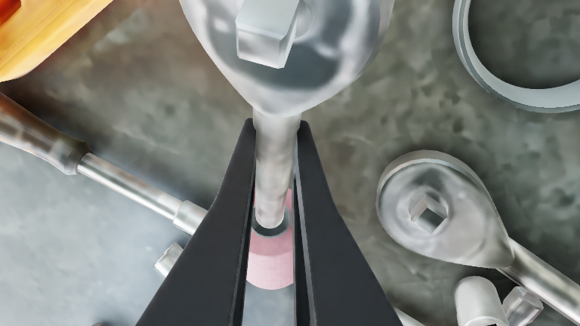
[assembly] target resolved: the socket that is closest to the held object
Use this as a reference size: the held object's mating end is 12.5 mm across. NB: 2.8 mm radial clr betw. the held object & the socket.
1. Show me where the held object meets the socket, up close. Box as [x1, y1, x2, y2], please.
[210, 130, 330, 250]
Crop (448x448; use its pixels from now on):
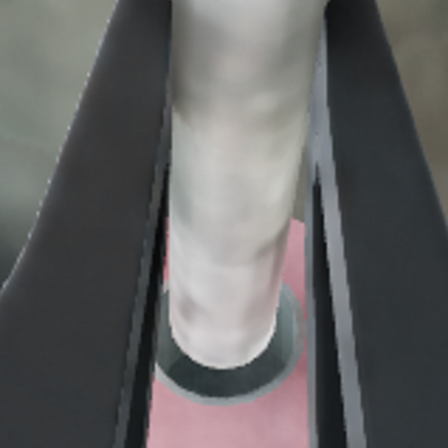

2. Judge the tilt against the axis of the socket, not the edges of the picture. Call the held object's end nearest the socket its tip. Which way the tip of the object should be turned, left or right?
It should be turned to the right.

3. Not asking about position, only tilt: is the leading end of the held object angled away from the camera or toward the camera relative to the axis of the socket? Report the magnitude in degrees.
Away, 10°

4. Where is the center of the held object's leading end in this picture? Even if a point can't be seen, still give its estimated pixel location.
(222, 321)

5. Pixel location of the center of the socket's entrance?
(223, 330)

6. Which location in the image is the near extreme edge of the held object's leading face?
(225, 372)

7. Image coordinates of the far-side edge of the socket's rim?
(218, 266)

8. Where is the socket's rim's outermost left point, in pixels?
(148, 336)

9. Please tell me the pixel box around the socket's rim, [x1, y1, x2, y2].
[149, 267, 296, 397]

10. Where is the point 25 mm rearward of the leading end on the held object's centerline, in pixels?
(228, 245)

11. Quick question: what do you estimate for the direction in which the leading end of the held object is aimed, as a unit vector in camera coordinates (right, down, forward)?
[-0.07, 0.43, 0.90]

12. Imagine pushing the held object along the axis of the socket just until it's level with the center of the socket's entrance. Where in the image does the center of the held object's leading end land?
(223, 332)

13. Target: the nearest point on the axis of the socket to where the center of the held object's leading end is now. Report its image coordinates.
(222, 319)

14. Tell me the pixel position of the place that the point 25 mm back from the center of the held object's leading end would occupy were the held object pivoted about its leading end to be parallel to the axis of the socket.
(214, 209)
